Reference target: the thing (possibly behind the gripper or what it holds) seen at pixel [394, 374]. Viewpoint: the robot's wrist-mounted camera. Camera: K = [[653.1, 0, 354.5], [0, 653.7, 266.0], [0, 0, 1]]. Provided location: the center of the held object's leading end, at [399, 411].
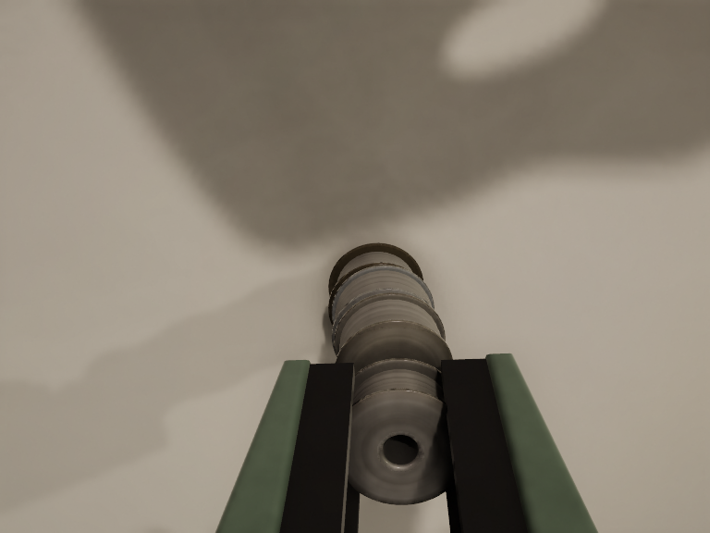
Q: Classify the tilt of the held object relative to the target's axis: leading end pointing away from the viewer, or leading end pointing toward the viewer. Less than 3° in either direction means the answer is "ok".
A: Away
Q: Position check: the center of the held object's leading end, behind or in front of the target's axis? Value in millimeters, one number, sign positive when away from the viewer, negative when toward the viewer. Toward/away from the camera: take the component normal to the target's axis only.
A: 3.9
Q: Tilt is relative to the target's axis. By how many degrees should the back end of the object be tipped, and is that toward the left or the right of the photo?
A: 4°, toward the right.
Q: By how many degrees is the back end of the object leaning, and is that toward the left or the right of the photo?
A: 4°, toward the left.
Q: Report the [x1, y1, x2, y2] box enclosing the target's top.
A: [334, 323, 454, 422]
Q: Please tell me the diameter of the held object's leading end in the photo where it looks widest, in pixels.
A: 124 px
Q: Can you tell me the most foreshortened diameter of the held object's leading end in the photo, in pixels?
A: 107 px
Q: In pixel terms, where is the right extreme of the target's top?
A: [454, 366]
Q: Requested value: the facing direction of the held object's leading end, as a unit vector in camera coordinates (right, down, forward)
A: [0.05, -0.34, 0.94]
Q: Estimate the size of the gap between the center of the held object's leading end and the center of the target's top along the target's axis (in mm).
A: 5.7 mm
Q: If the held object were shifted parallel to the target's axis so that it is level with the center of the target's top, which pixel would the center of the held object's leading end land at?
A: [396, 391]
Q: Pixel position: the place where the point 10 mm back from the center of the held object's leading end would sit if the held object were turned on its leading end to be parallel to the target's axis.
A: [405, 450]
